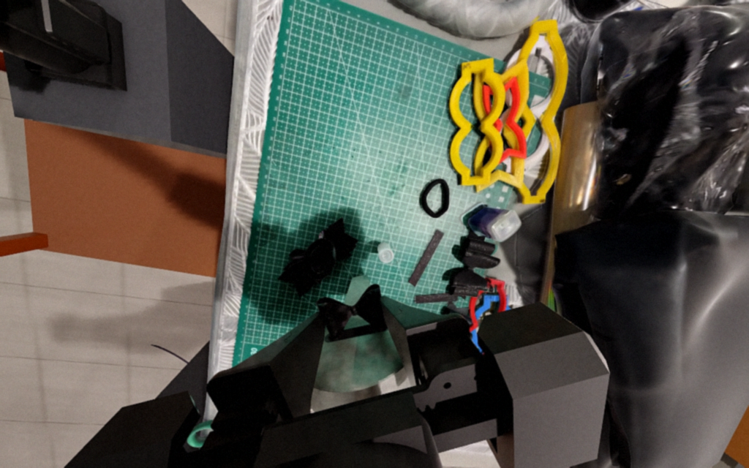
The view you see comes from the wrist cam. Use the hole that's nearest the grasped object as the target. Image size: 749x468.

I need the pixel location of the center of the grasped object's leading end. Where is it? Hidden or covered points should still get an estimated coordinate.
(358, 330)
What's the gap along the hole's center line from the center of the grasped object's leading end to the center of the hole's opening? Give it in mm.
1.5 mm
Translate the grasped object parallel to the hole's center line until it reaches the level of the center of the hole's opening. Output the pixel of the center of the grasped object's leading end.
(358, 331)
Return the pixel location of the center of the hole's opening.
(358, 331)
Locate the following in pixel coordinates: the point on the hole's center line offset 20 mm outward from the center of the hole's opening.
(353, 309)
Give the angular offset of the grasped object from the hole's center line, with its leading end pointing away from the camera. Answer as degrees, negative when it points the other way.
4
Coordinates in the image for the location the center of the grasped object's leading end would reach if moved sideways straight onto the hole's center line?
(358, 329)
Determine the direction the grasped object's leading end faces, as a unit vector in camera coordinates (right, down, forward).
[0.20, 0.93, 0.30]
